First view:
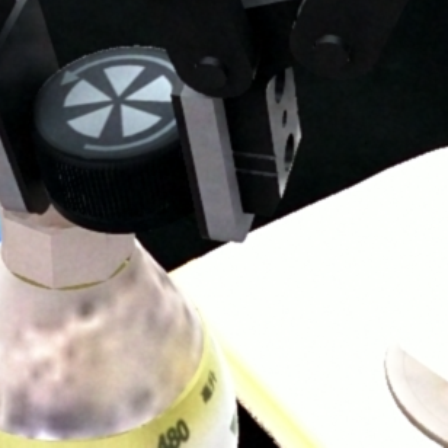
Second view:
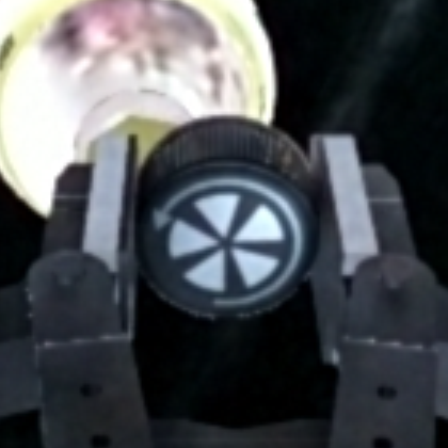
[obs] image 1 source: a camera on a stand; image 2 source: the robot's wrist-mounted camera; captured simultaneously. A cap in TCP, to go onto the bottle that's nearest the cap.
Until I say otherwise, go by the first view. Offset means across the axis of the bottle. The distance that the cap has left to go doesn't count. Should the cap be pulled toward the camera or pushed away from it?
pushed

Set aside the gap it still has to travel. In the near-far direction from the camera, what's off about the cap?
It's too near the camera.

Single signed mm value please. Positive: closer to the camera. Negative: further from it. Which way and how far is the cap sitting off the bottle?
6.2

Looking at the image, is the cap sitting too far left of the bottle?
No

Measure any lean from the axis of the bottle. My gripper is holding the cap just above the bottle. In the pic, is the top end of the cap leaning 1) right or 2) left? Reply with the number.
2

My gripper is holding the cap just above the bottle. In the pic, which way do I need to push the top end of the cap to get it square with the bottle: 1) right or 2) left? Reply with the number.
1

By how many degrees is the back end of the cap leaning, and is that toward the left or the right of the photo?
9°, toward the left.

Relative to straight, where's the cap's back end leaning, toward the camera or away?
It's leaning toward the camera.
